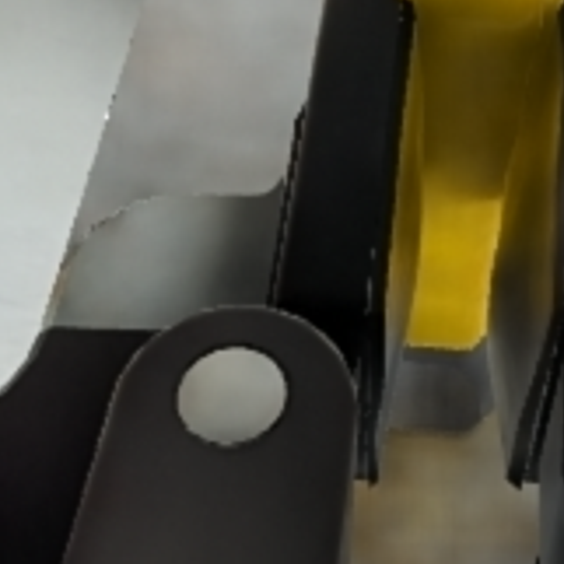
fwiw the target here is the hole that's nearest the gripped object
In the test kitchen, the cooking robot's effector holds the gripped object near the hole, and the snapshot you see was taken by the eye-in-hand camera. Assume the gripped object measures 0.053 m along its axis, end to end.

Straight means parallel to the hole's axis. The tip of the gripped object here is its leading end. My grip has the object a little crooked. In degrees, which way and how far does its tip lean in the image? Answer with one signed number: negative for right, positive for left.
-2°

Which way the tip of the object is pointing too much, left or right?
It points too much to the right.

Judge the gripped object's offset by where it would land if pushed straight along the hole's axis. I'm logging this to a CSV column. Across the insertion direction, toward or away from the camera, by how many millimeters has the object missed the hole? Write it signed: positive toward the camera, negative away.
-5.6
